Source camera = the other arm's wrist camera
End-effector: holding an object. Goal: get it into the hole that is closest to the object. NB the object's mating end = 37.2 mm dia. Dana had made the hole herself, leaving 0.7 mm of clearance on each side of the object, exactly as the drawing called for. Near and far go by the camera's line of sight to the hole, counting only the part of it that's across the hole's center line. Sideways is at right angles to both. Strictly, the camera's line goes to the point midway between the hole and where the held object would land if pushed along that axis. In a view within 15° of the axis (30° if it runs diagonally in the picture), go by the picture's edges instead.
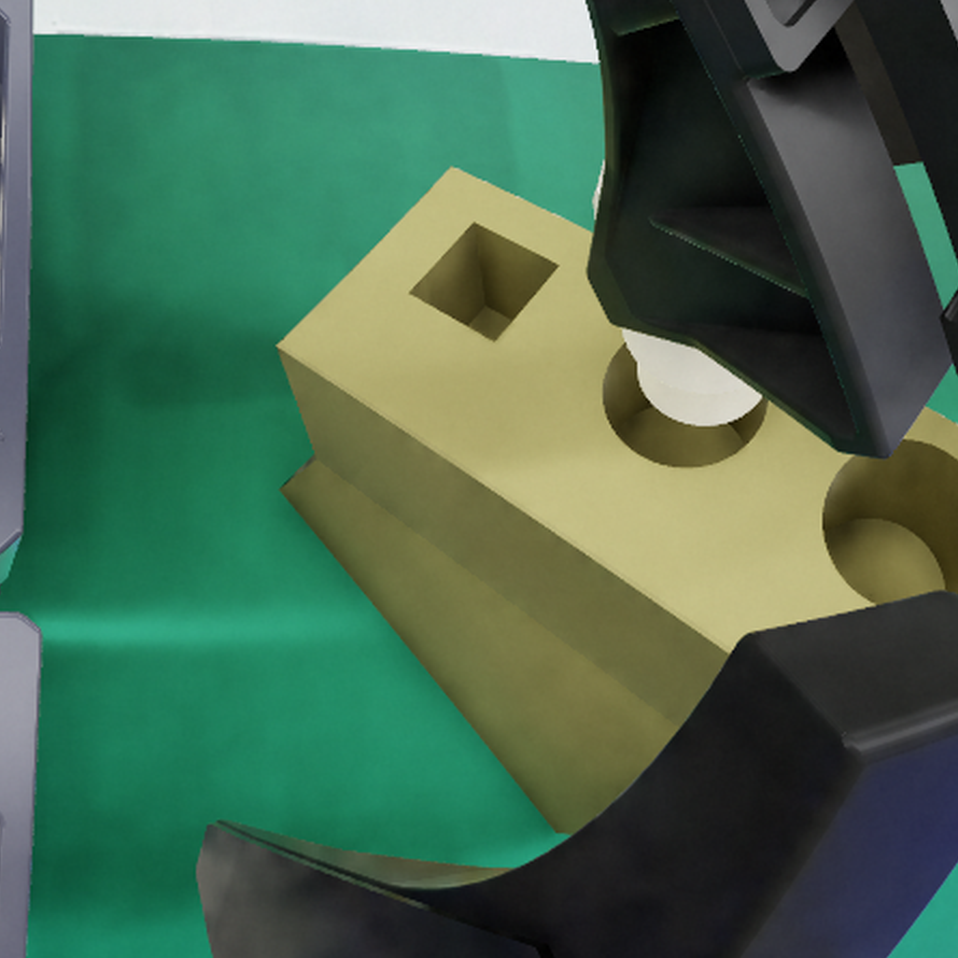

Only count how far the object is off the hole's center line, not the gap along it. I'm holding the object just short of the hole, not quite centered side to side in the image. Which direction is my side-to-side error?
Rightward.
